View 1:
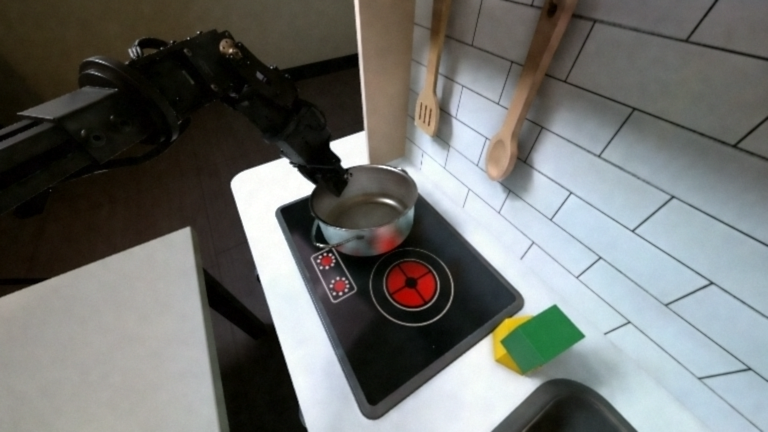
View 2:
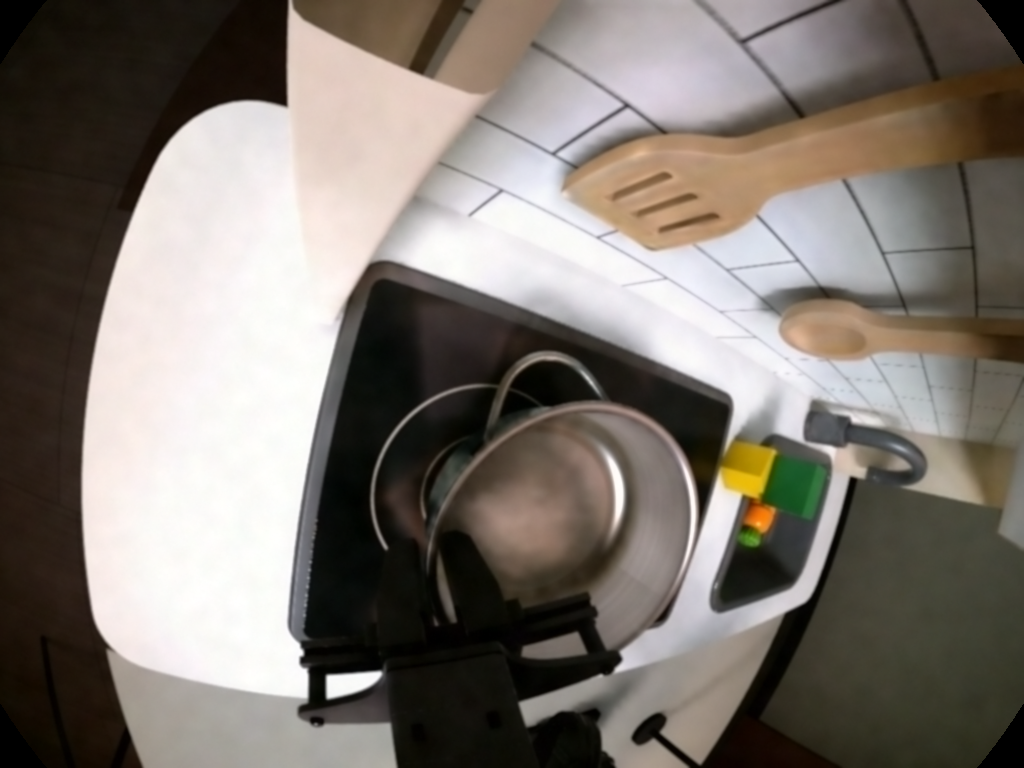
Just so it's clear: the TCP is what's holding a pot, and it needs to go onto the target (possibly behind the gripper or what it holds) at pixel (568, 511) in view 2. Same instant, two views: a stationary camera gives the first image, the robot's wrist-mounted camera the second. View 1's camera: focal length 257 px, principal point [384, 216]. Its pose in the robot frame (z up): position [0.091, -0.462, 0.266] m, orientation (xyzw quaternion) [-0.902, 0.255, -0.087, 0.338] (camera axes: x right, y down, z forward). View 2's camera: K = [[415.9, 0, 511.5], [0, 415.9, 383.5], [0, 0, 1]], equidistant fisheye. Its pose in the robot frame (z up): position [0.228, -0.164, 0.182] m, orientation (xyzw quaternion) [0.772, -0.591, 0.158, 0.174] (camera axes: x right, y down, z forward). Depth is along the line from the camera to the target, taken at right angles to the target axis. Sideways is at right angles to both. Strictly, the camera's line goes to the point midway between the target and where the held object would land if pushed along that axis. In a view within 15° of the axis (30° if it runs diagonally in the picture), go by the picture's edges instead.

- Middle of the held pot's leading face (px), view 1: [368, 225]
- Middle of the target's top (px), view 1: [381, 247]
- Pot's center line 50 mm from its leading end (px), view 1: [363, 193]
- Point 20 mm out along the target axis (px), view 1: [381, 237]
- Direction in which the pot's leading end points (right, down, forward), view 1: [0.08, 0.74, 0.66]
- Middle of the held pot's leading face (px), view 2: [533, 515]
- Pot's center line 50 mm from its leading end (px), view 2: [581, 555]
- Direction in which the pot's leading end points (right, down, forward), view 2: [-0.33, -0.03, 0.95]
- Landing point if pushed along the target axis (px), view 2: [522, 508]
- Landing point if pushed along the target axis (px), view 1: [369, 231]

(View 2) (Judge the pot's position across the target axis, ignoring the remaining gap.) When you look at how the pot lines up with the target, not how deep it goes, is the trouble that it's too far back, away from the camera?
No

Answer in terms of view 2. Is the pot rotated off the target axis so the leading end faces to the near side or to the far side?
Far side

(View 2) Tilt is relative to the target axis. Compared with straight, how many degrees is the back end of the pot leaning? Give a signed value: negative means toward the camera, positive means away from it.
-8°
